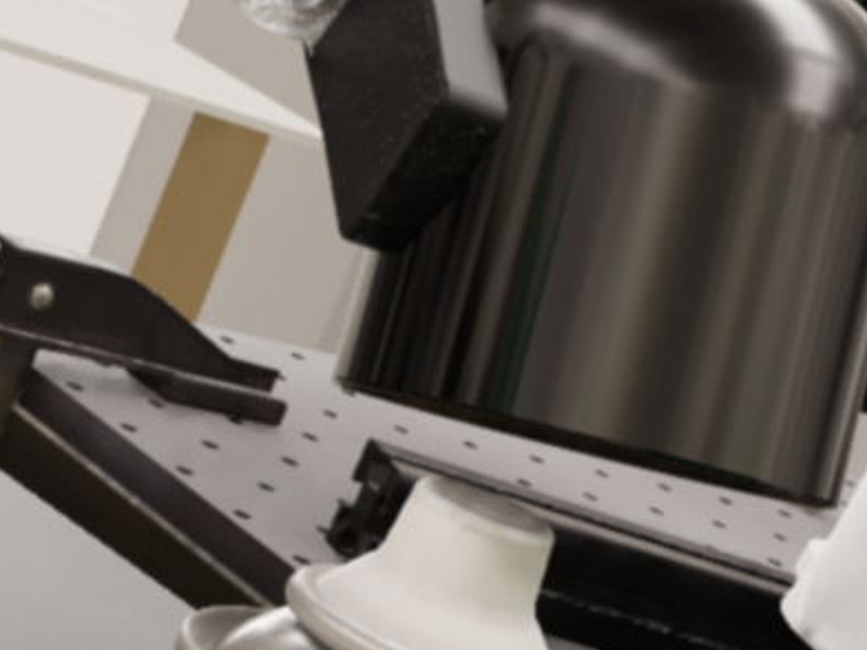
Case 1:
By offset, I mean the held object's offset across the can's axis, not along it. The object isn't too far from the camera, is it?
No, it isn't.
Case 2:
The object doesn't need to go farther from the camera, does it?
Yes, it does.
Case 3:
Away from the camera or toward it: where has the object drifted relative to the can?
Toward it
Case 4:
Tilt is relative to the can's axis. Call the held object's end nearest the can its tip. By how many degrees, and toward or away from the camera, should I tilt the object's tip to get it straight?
12 degrees, away from the camera.
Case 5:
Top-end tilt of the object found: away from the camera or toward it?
The top end is tilted 12° away from the camera.
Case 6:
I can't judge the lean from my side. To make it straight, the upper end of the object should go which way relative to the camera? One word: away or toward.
toward
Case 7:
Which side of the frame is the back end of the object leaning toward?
Left
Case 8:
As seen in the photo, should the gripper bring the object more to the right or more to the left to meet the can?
It should bring it more to the left.
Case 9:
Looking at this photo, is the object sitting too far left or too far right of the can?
It's sitting too far right.
